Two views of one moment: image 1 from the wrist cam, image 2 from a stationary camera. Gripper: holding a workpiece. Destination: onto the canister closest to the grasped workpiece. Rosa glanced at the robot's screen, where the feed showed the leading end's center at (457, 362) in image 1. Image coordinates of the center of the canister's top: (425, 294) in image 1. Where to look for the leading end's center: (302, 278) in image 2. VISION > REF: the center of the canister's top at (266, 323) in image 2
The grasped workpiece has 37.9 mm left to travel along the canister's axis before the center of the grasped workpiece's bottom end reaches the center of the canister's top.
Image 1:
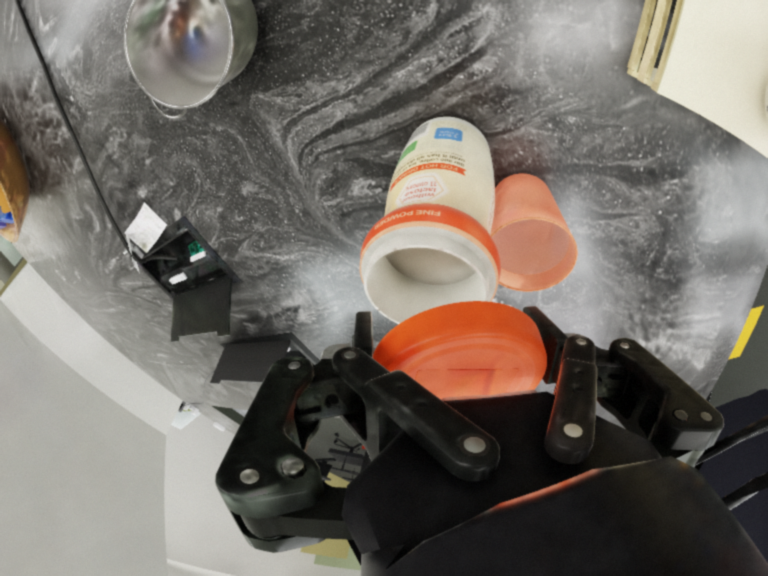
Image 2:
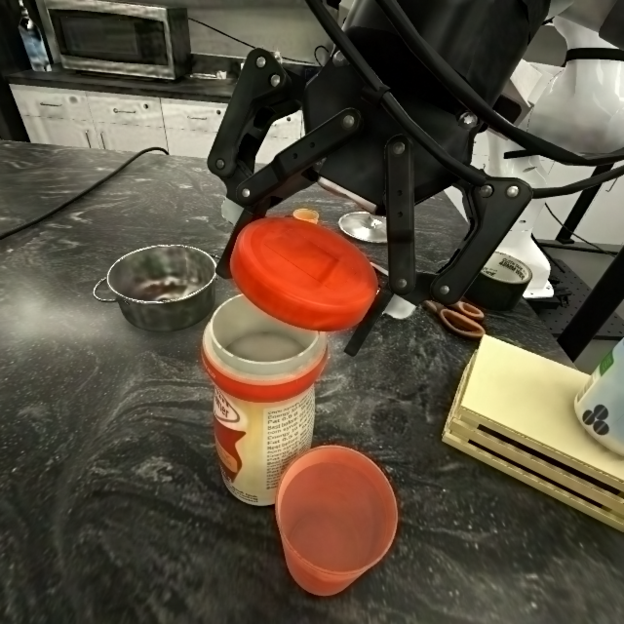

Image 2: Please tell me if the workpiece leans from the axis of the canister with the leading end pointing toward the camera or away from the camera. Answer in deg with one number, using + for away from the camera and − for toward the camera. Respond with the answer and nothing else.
2

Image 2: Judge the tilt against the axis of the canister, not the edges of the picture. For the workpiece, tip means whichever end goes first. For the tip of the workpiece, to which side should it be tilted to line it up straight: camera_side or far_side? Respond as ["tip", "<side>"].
["tip", "camera_side"]

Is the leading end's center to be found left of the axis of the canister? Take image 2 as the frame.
No

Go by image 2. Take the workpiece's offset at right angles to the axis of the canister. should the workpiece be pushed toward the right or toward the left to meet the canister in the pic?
toward the left

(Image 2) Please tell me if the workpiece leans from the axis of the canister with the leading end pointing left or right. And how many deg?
Left, 15°

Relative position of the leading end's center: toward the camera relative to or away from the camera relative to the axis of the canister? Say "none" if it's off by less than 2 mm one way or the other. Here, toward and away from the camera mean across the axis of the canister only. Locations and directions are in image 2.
Toward

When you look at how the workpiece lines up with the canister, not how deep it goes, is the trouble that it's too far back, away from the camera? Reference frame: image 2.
No
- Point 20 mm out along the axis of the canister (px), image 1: (419, 325)
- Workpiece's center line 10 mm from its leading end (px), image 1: (461, 381)
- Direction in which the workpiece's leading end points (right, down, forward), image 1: [-0.03, -0.67, 0.74]
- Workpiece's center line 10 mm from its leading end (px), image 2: (309, 262)
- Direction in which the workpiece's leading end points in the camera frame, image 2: [-0.34, 0.71, 0.62]
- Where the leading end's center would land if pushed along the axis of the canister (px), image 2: (297, 332)
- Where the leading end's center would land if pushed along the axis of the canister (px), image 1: (464, 296)

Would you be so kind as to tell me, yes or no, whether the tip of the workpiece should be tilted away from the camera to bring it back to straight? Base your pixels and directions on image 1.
No

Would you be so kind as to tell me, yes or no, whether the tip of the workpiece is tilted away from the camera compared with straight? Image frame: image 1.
Yes
